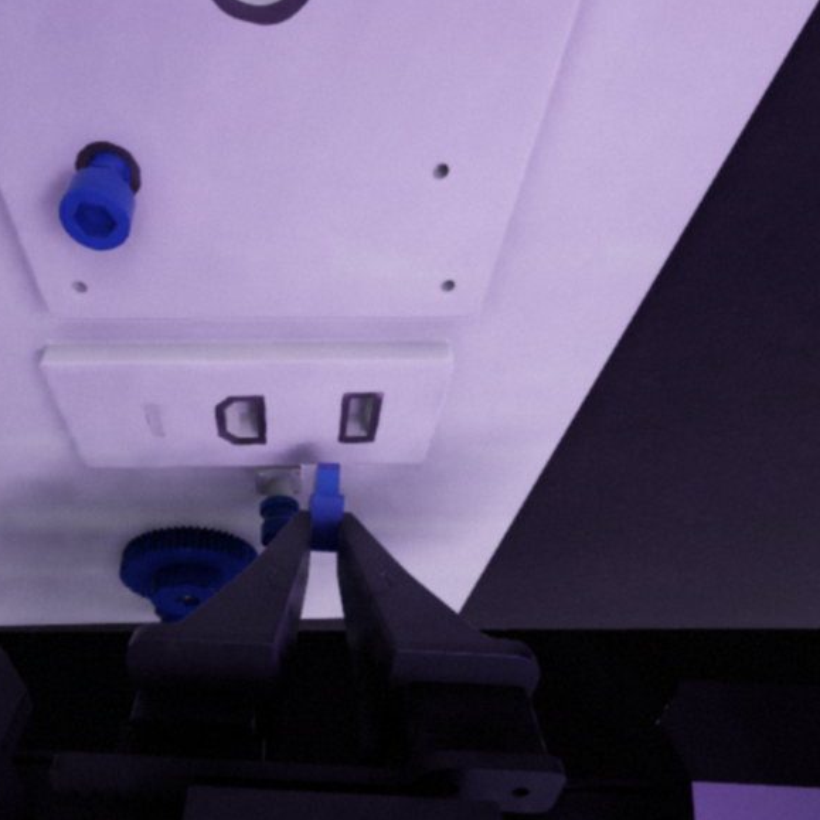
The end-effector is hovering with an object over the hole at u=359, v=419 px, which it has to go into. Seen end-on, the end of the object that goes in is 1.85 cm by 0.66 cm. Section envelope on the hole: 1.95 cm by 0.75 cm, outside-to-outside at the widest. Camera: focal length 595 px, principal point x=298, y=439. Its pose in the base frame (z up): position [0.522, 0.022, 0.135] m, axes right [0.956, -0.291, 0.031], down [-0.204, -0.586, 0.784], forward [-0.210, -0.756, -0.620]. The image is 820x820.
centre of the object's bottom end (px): x=326, y=468
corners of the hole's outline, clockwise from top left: x=350, y=398, x=375, y=398, x=368, y=438, x=345, y=438
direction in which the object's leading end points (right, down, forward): [0.05, -0.97, 0.22]
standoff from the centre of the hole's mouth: 11.1 mm
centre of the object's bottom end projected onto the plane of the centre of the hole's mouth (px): x=324, y=440
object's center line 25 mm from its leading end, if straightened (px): x=331, y=538
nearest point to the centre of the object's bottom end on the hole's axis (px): x=363, y=446
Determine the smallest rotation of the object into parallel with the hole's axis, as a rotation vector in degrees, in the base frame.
[-23, 12, 0]
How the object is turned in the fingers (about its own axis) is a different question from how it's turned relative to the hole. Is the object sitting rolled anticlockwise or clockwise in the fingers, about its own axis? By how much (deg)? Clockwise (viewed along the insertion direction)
clockwise, 3°
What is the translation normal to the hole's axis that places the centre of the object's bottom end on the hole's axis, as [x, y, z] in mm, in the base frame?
[13.4, 6.9, 0.0]
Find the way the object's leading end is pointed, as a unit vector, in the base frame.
[0.20, 0.39, -0.90]
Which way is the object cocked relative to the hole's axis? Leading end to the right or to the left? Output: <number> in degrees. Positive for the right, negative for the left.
7
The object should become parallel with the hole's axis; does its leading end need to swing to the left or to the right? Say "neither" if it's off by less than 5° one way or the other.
left
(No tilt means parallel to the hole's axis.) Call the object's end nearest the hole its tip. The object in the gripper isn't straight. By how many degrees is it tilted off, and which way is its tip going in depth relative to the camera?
25°, tip toward the camera
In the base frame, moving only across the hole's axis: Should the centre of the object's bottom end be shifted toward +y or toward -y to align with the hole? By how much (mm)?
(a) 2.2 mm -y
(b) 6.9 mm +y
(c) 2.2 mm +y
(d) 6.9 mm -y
b
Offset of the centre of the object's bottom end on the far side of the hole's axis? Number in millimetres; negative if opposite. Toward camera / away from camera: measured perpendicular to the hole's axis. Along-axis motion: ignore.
9.2
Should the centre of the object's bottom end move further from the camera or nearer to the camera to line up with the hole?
nearer
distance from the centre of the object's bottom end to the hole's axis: 15.0 mm
